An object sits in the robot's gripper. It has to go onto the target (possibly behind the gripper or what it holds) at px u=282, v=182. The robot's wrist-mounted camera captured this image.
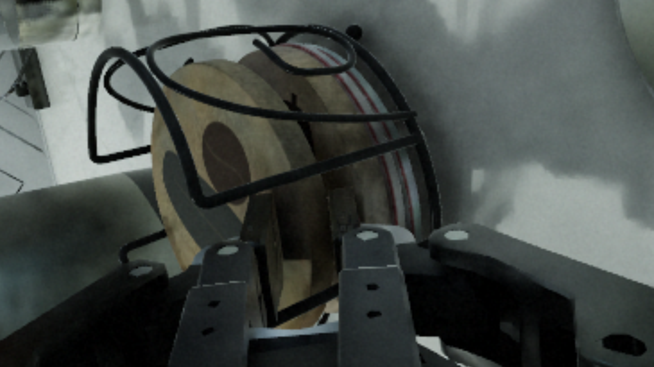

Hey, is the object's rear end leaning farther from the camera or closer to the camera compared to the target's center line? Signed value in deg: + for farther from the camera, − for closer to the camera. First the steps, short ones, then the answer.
Leading end at (239, 198)
10 mm back along its center line: (215, 206)
If it were straight, that would be at (214, 207)
The difference has a component of 1.5 px closer to the camera
At about 0.94 px/mm, that's 1.5 / 0.94 = 1.6 mm
Its rear end leans asin(1.6 / 10) = 9° that way, so its leading end points farther from the camera
So: -9
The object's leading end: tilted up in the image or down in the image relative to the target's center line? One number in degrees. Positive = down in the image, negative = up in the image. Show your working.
Leading end at (239, 198)
10 mm back along its center line: (215, 206)
If it were straight, that would be at (214, 207)
The difference has a component of 0.1 px up in the image
At about 2.89 px/mm, that's 0.1 / 2.89 = 0.0 mm
Its rear end leans asin(0.0 / 10) = 0° that way
So: 0
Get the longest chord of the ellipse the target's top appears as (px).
275
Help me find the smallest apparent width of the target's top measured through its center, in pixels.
120
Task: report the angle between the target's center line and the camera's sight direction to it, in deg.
64
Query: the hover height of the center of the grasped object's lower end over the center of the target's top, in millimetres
18.0
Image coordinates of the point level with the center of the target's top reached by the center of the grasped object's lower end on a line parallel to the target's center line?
(282, 184)
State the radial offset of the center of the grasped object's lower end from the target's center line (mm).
0.7
